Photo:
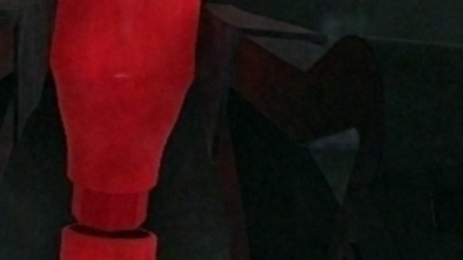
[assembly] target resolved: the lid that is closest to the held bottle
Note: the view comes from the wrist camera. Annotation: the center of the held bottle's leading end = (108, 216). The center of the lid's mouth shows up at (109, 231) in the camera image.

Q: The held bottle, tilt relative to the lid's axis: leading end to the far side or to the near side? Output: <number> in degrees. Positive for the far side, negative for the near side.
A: 15
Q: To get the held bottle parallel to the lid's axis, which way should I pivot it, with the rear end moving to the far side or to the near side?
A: far side
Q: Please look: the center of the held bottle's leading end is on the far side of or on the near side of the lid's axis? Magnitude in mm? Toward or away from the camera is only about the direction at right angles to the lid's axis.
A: Hard to tell from this view: somewhere between 8.0 mm to the near side and 2.0 mm to the far side. I'd look again from closer, or from another side.
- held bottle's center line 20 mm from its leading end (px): (116, 127)
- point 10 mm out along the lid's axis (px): (113, 184)
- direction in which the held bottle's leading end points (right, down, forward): [-0.08, 0.95, 0.29]
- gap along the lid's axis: 3.1 mm
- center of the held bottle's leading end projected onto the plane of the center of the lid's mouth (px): (107, 230)
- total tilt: 15 degrees
